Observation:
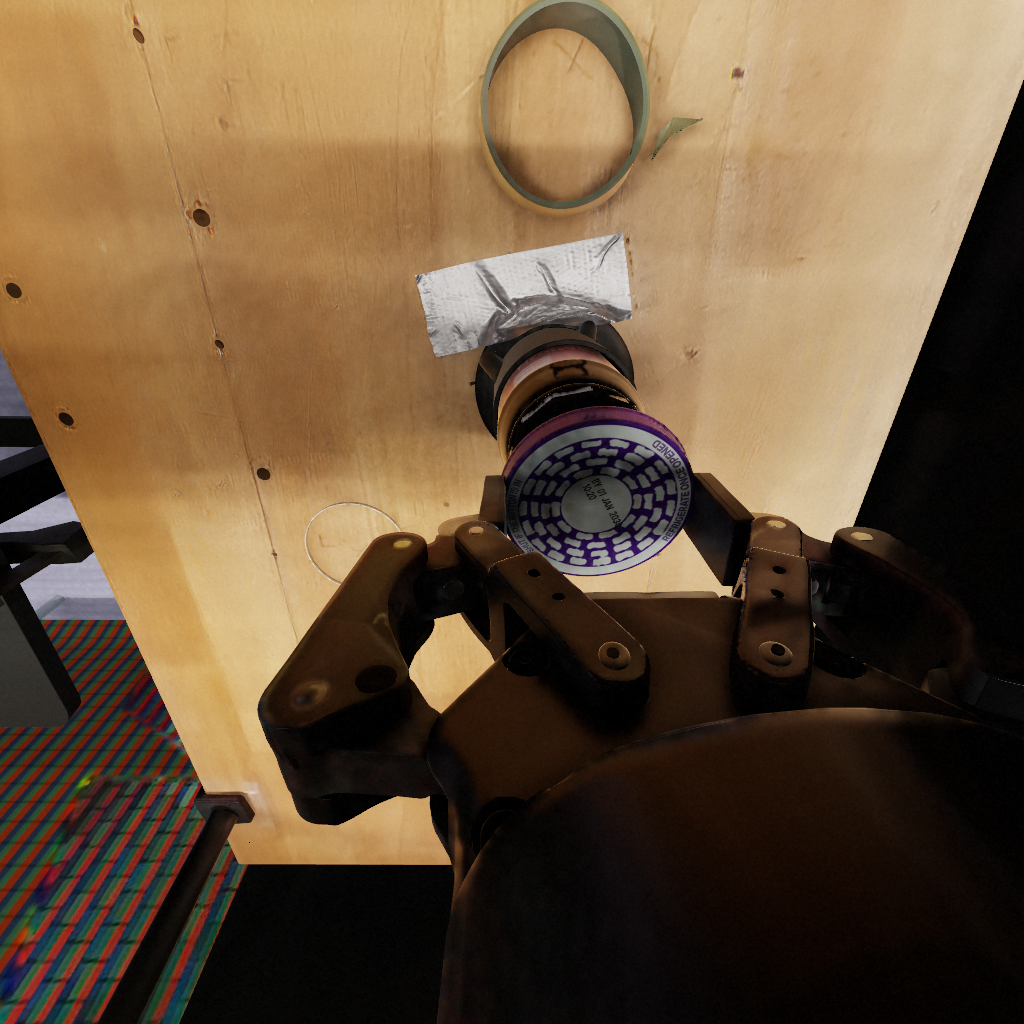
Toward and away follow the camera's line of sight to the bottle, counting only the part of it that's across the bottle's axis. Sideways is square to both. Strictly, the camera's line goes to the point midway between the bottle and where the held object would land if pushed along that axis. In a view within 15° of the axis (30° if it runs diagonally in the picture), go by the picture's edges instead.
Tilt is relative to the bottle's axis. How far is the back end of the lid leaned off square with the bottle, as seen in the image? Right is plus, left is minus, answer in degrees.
-3°
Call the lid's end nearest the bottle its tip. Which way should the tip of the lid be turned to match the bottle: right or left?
Left
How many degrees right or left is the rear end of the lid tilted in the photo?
3° left.
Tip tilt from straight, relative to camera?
9° toward the camera.
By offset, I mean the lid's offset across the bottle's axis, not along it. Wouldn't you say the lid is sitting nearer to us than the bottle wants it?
Yes
